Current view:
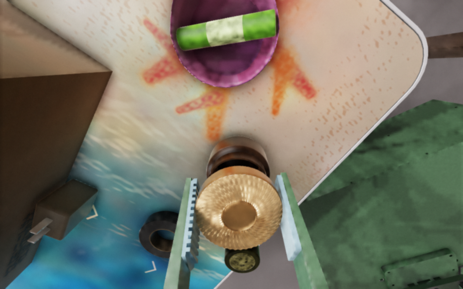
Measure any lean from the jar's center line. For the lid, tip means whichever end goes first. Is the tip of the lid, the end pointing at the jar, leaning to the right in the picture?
No

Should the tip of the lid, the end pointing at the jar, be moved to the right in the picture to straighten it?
Yes

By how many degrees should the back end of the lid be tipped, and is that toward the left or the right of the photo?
3°, toward the left.

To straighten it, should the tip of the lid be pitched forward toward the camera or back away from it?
The tip should be pitched forward toward the camera.

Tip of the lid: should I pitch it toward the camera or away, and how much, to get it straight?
Toward, 7°
